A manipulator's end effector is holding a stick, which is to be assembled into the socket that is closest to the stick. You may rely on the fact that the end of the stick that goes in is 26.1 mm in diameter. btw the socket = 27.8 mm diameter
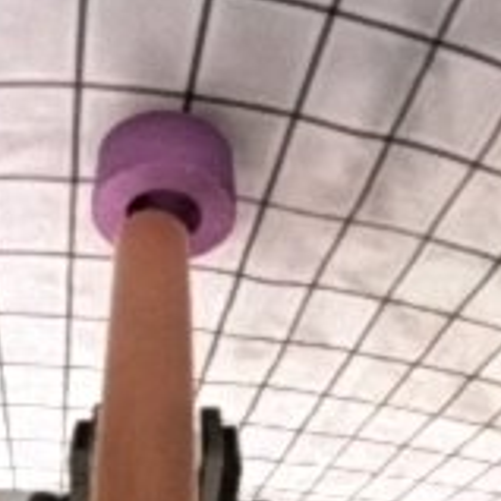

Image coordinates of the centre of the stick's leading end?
(151, 237)
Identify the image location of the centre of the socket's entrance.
(163, 216)
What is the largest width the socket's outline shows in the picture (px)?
77 px
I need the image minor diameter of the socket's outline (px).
52 px
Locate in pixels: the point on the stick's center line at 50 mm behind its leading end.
(148, 323)
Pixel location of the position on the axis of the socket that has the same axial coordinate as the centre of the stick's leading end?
(163, 234)
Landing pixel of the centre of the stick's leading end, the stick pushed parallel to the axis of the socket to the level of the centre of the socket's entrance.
(152, 219)
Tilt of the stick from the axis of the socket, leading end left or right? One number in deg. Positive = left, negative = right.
0
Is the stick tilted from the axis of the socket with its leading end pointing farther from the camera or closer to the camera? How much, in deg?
farther, 13 deg
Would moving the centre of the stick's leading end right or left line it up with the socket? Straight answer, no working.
right
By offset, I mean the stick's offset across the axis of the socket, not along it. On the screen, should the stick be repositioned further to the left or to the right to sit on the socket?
It should be repositioned further to the right.
